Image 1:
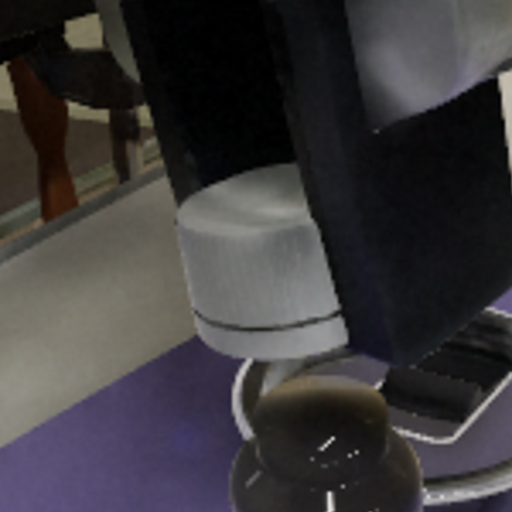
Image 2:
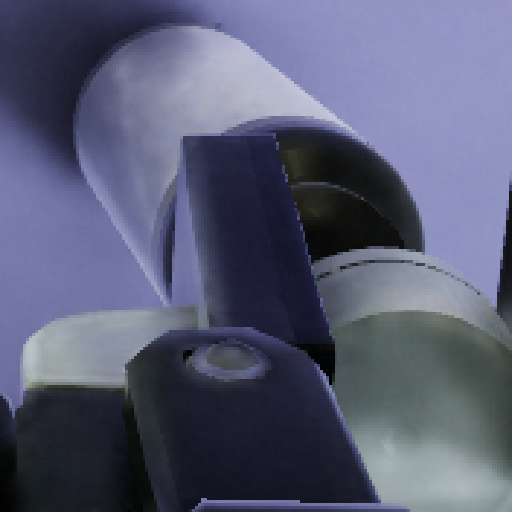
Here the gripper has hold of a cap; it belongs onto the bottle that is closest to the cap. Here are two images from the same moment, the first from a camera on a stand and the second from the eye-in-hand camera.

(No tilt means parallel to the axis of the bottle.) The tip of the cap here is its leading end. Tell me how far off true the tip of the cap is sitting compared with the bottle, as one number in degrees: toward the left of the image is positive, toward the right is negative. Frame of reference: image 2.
-6°
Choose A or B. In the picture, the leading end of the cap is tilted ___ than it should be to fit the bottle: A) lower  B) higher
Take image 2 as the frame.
B
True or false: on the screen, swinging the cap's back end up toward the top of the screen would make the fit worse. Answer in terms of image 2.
False
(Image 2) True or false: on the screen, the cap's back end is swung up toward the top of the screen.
False
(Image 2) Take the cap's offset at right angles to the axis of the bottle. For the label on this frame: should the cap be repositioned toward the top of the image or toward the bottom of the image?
Top
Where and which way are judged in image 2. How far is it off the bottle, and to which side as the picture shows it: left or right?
1 mm to the right
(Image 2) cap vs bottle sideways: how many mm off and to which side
1 mm, right
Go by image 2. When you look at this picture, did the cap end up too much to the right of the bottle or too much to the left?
right
